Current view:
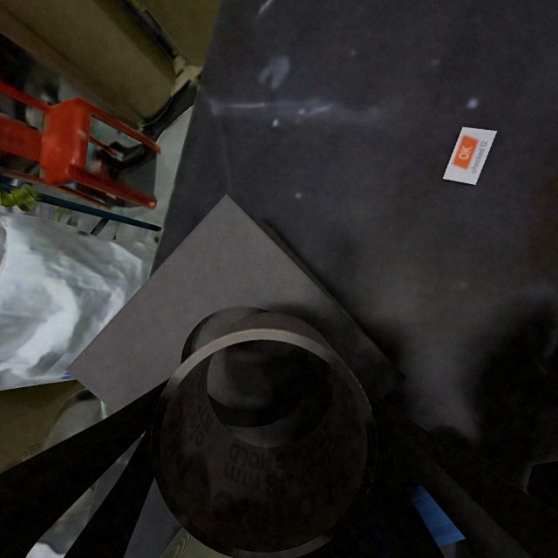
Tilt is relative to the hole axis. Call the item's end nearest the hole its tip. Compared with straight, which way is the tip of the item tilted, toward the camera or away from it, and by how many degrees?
Away from the camera, 10°

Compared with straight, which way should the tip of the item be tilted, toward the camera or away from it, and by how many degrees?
Toward the camera, 10°

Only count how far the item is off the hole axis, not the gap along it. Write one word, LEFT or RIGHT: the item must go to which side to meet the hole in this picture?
LEFT

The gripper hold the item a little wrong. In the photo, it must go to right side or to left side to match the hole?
Left side

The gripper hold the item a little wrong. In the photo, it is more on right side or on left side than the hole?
Right side
